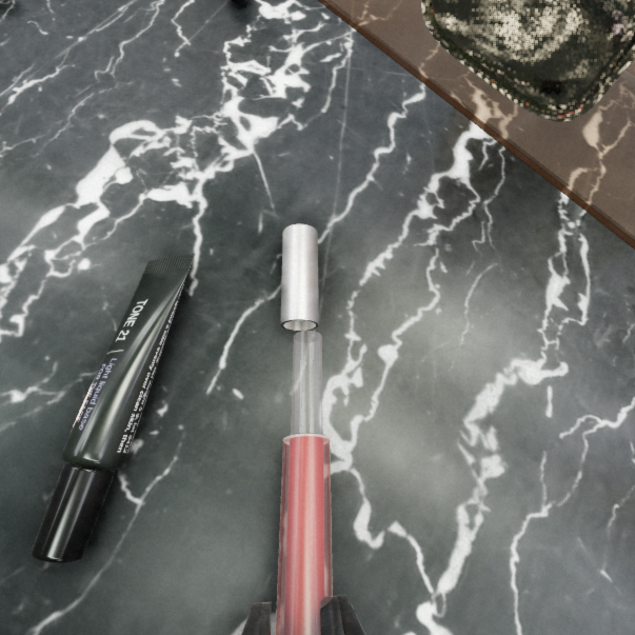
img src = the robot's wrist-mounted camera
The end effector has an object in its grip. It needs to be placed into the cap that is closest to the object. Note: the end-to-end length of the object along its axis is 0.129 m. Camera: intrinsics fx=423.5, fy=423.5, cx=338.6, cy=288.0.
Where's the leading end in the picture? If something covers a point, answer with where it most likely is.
(307, 336)

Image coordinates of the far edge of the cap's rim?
(299, 330)

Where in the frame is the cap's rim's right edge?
(316, 325)

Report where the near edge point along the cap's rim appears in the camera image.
(299, 320)

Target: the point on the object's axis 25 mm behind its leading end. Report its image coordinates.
(306, 403)

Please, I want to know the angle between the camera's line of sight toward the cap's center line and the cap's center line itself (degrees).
72

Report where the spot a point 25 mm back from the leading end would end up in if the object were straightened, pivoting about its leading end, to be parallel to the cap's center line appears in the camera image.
(307, 406)

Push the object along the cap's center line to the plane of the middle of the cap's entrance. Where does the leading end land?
(307, 327)

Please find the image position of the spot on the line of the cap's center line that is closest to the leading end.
(299, 334)

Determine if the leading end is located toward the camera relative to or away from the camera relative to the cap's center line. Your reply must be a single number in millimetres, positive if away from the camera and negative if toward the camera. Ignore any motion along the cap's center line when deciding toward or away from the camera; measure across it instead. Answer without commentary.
+2

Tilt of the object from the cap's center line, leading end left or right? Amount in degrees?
1° right

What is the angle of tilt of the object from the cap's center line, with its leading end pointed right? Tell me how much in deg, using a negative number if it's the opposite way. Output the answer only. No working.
+1

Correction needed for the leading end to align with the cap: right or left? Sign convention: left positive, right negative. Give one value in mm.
+3

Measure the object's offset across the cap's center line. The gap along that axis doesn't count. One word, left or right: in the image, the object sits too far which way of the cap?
right

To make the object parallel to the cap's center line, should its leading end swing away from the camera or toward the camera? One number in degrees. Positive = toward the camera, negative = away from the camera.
+10
